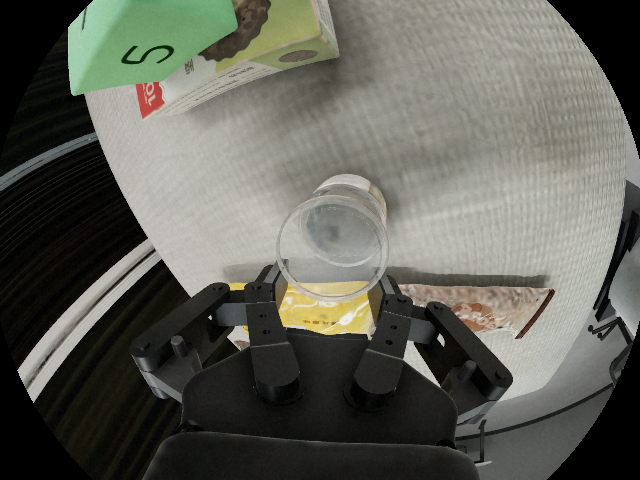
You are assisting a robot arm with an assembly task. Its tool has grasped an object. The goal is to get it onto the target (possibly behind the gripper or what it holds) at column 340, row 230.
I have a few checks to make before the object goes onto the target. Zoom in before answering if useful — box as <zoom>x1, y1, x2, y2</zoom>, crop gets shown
<zoom>230, 170, 400, 340</zoom>
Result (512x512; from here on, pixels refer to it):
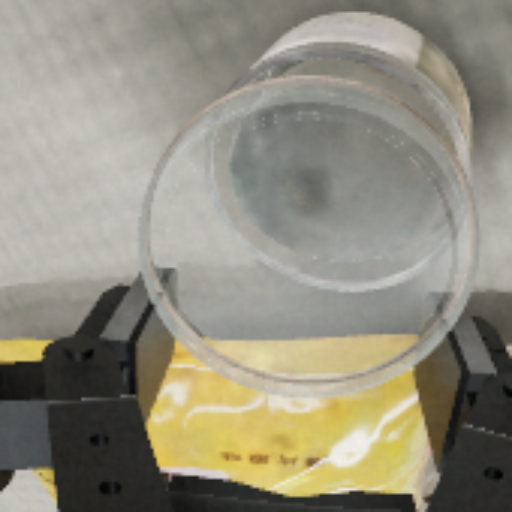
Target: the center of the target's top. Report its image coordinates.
(332, 182)
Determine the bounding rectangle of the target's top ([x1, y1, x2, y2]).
[202, 49, 471, 292]
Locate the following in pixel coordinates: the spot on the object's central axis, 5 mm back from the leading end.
(308, 254)
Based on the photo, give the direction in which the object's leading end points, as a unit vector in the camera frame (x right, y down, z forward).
[0.07, -0.36, 0.93]
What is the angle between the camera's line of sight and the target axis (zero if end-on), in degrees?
31.7 deg
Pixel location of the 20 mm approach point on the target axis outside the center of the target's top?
(311, 234)
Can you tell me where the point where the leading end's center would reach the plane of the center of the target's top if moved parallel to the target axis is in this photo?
(332, 185)
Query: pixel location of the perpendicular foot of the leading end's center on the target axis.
(309, 239)
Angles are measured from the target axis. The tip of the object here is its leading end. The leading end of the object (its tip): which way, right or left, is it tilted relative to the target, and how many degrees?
Left, 8.0°
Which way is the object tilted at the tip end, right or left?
Left
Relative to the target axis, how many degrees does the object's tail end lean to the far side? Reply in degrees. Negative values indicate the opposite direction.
-14.6
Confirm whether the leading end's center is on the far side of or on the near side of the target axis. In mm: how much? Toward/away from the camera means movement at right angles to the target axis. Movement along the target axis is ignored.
Far side, 1 mm
